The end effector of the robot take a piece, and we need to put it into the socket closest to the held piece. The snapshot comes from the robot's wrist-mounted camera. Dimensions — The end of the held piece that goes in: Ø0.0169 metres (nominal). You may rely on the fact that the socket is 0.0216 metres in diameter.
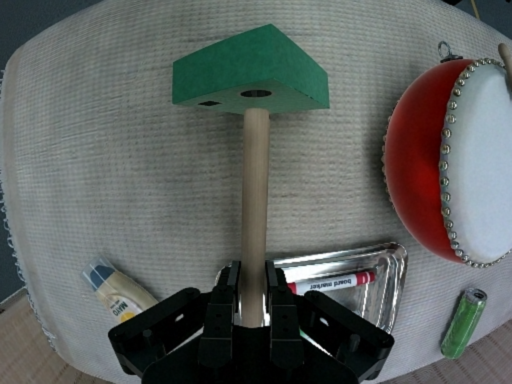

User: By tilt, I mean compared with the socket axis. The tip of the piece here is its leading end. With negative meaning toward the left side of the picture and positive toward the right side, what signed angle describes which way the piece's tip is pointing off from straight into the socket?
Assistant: +3°

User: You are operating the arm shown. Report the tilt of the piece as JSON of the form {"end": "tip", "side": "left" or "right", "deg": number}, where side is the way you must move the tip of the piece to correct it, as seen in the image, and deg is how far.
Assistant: {"end": "tip", "side": "left", "deg": 3}

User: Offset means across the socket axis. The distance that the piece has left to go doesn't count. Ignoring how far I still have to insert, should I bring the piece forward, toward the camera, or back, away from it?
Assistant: I should bring it back.

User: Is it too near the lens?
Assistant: Yes
